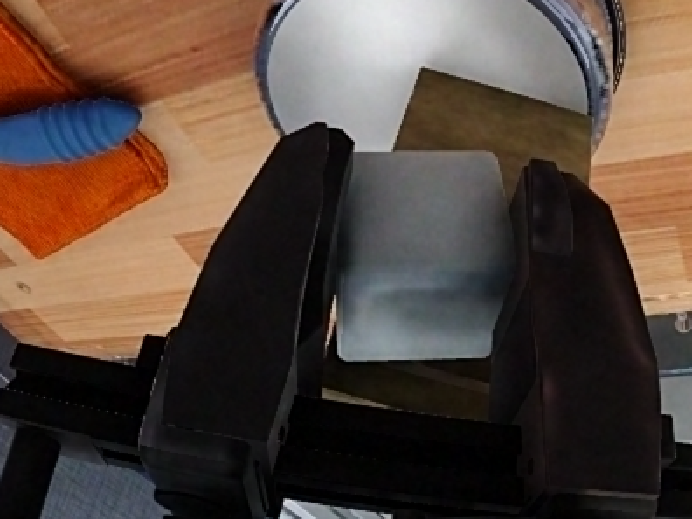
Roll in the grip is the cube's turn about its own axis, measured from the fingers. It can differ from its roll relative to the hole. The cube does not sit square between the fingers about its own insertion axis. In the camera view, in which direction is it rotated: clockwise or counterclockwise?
Counterclockwise
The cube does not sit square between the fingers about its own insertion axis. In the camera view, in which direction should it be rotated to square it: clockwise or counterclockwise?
Clockwise
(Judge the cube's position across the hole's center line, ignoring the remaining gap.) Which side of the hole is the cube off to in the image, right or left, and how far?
Left, 9.3 mm
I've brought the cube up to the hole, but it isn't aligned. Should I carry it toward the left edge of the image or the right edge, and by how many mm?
The right edge, 9.3 mm
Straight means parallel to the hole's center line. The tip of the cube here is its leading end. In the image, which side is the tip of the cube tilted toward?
Right
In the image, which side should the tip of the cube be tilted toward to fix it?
Left
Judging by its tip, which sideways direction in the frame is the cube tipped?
Right
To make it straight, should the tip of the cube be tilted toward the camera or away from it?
The tip should be tilted 1.6° toward the camera.
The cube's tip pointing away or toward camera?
away
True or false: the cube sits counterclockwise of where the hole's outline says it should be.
True.
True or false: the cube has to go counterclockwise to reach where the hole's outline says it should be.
False.
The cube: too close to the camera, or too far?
Too close
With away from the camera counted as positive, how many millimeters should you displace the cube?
4.6 mm
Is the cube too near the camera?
Yes
